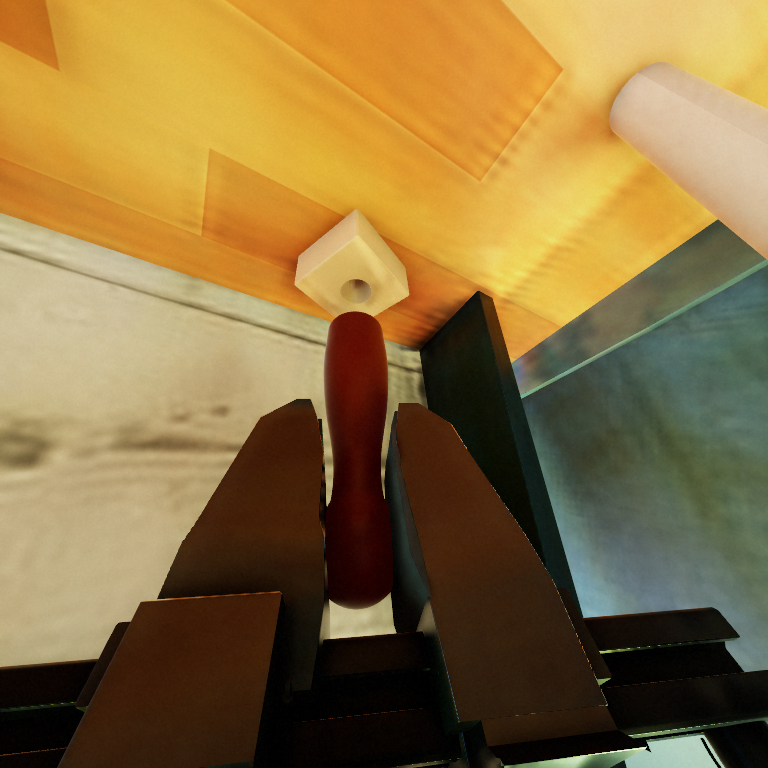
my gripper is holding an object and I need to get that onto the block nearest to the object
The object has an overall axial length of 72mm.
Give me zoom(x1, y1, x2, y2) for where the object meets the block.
zoom(80, 90, 540, 550)
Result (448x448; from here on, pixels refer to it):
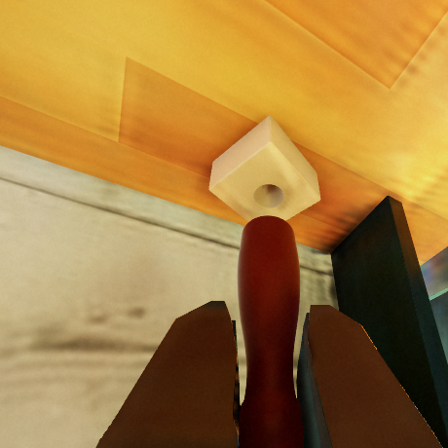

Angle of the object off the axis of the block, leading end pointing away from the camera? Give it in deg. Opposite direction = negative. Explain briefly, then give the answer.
If it were straight, the object would be seen about 47° from end-on
It's seen about 41° from end-on
Its back end leans 47 - 41 = 6° toward the camera, so its leading end points away from the camera
So: 6

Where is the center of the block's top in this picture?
(266, 195)

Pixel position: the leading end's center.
(268, 235)

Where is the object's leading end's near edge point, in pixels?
(268, 214)

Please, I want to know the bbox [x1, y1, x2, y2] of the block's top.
[207, 141, 322, 234]

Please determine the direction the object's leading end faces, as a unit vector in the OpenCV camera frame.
[-0.07, -0.77, 0.63]

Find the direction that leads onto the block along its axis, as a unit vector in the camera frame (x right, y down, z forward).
[-0.06, -0.83, 0.55]

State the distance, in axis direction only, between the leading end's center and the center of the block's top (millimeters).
20.5

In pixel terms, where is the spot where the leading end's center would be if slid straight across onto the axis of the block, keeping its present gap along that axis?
(266, 236)

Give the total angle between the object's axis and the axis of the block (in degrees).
6
